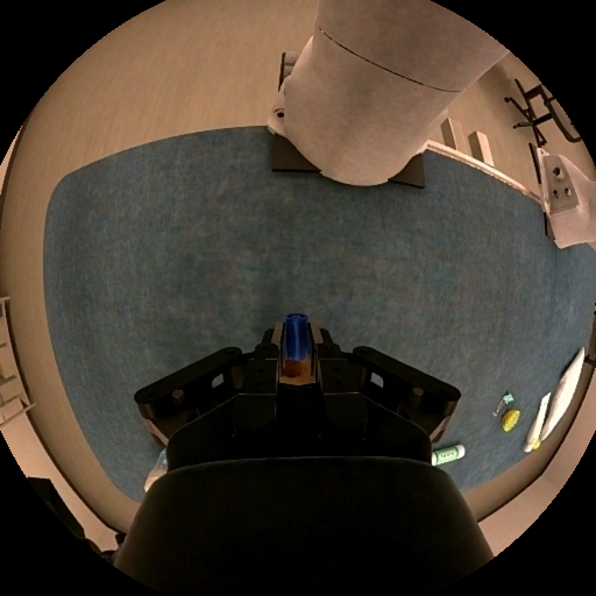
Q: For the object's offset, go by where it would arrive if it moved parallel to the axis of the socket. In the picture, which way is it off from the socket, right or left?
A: right
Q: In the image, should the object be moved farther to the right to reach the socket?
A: No
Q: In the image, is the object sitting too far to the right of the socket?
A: Yes
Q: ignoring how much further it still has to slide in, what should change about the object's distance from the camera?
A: make it farther
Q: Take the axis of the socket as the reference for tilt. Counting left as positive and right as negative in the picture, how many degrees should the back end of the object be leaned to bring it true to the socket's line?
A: -4.1°
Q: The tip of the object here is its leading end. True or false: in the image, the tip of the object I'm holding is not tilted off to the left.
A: True
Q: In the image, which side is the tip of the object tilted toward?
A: Right
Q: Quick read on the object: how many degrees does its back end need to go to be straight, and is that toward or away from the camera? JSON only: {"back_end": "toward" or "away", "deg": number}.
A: {"back_end": "toward", "deg": 14.2}
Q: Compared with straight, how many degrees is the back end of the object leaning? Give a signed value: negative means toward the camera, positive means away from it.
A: +14.2°
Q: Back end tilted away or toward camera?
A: away
